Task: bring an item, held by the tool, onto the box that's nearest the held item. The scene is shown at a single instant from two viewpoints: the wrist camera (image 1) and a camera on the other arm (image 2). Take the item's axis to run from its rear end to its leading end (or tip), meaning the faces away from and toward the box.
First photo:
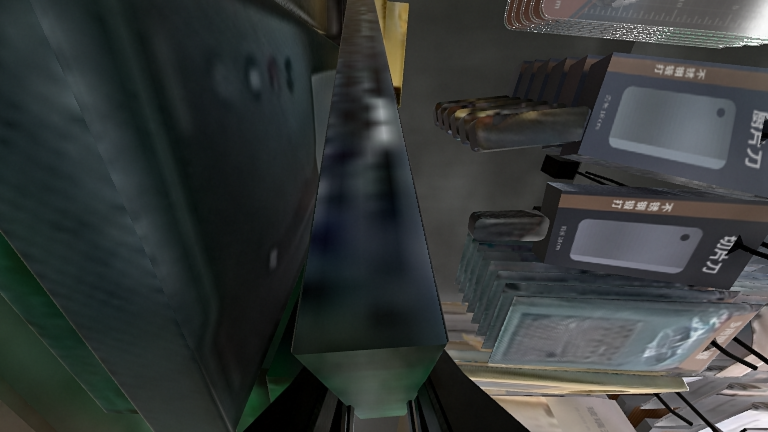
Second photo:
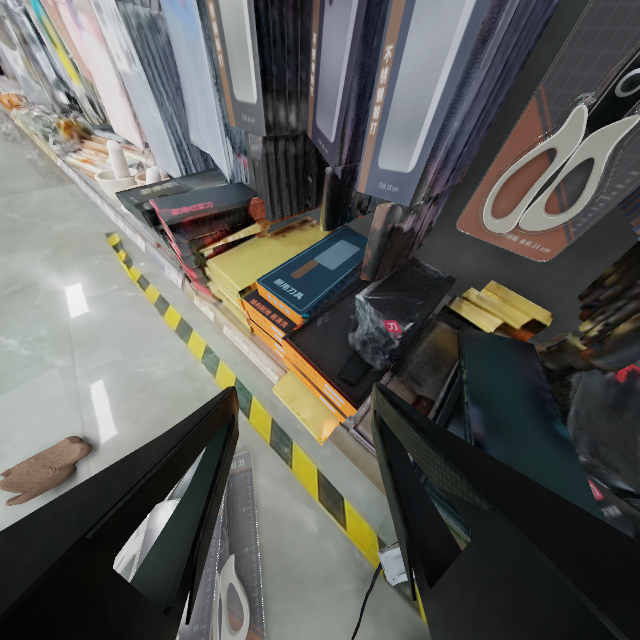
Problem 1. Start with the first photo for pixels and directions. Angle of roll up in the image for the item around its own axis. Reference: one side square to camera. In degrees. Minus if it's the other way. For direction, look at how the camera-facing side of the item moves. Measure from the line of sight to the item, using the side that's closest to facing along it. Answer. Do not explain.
-29.9
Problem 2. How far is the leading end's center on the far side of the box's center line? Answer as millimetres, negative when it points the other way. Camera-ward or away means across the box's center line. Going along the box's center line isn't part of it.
-1
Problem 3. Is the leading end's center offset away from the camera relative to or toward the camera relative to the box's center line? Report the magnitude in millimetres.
Toward, 1 mm
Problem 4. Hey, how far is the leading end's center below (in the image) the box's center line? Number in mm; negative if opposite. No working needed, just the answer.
-1
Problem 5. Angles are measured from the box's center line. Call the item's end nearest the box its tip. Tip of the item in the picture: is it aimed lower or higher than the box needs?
lower
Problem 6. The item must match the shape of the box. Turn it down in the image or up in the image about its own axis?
Up
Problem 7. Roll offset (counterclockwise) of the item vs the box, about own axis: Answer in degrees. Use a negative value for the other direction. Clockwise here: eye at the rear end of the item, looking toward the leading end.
19.3
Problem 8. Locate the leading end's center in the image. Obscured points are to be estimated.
(351, 134)
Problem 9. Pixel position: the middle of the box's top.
(325, 133)
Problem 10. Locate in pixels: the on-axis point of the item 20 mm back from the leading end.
(381, 133)
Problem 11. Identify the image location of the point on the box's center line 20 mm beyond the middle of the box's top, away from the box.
(354, 136)
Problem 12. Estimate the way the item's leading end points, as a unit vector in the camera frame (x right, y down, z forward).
[-1.00, 0.06, -0.03]
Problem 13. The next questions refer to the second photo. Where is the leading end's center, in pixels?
(505, 420)
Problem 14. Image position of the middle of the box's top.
(496, 422)
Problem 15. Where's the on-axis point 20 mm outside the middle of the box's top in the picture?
(507, 420)
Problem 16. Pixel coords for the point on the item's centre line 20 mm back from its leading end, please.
(516, 415)
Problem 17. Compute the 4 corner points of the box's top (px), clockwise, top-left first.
(484, 337), (553, 376), (519, 588), (416, 489)
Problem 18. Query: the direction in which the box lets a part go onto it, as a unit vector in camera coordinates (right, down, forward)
[-0.06, 0.60, 0.79]
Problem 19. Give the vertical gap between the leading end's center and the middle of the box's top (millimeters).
18 mm
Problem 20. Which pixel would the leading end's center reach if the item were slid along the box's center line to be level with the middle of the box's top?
(495, 423)
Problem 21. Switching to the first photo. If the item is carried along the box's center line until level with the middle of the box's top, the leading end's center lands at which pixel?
(324, 132)
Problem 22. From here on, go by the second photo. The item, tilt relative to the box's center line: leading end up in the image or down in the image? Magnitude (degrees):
Down, 6.6°
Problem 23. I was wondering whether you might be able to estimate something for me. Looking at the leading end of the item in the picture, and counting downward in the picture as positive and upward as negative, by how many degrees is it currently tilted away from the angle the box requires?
+6.6°
